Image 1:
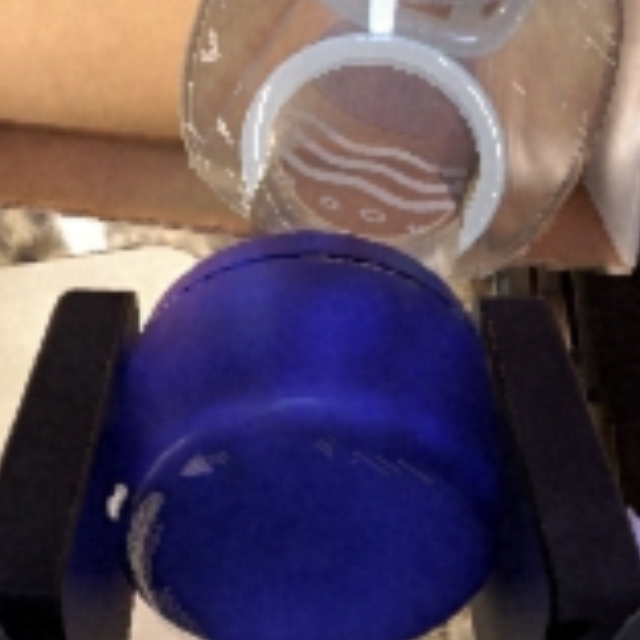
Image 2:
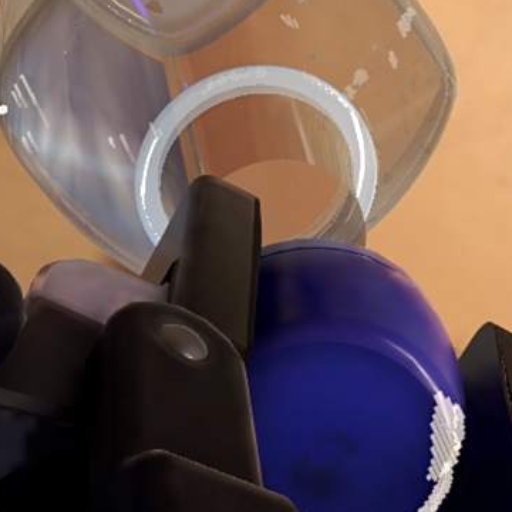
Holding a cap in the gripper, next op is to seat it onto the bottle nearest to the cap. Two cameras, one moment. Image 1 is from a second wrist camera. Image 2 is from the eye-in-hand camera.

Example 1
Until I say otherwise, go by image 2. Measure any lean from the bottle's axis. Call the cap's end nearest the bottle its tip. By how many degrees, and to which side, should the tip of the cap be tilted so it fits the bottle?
4° to the left
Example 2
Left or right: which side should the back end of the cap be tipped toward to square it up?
Right
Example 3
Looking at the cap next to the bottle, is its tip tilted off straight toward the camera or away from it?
Its tip is tilted off away from the camera.
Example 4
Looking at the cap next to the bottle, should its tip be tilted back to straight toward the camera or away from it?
Its tip should be tilted back toward the camera.
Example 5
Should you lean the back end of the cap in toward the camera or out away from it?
away
